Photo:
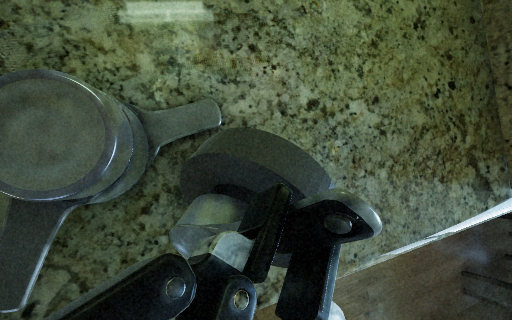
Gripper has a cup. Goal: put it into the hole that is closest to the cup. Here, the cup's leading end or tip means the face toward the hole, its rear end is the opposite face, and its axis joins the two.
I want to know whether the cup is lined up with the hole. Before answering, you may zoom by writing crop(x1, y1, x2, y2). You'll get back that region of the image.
crop(100, 110, 310, 320)
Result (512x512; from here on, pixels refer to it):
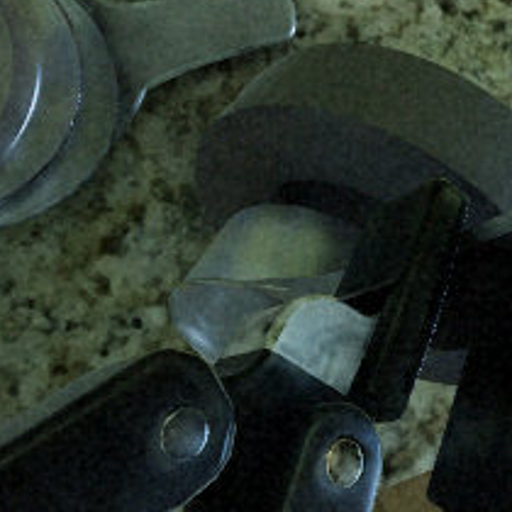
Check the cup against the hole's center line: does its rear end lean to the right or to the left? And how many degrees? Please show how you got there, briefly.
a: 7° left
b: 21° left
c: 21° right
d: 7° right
Leading end at (320, 267)
10 mm back along its center line: (305, 299)
If it were straight, that would be at (300, 297)
The difference has a component of 5.0 px to the right
At about 3.93 px/mm, that's 5.0 / 3.93 = 1.3 mm
Its rear end leans asin(1.3 / 10) = 7° that way, so its leading end points to the left
Answer: d
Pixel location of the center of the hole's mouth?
(358, 265)
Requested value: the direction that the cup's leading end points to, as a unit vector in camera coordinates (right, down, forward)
[0.32, -0.67, 0.67]
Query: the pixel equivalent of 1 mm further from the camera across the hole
1.8
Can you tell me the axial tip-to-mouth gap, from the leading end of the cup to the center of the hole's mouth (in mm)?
6.3 mm
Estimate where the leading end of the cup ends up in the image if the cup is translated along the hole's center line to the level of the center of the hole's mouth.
(331, 249)
